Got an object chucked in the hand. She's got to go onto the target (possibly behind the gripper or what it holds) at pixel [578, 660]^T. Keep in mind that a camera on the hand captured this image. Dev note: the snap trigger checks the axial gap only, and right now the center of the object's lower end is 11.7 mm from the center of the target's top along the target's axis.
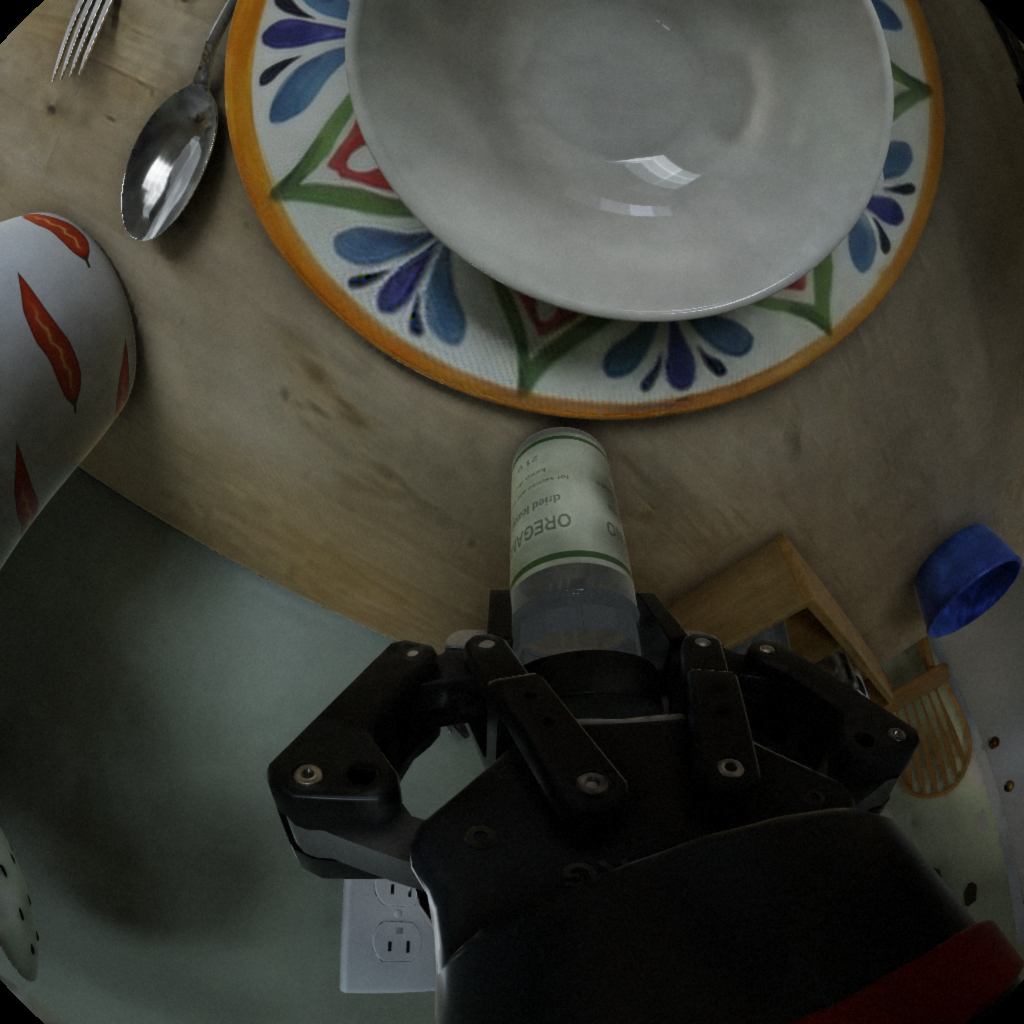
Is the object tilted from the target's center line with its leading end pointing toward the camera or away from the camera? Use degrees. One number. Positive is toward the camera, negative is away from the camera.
0

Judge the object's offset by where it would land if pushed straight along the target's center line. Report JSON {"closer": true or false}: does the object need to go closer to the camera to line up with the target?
{"closer": false}

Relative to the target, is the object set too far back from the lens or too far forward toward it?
Too far forward toward the lens, 3.0 mm.

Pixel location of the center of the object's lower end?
(580, 687)

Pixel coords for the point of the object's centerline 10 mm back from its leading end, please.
(583, 715)

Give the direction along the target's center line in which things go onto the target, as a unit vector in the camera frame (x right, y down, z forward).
[0.00, -0.69, 0.72]

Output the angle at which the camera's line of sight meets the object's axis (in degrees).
65 degrees

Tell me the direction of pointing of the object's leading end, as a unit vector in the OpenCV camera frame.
[-0.01, -0.69, 0.72]

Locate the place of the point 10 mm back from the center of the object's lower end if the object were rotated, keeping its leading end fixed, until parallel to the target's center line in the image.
(583, 715)

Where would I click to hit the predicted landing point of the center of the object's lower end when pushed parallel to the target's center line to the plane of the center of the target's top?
(578, 656)

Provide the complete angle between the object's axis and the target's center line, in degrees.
0 degrees
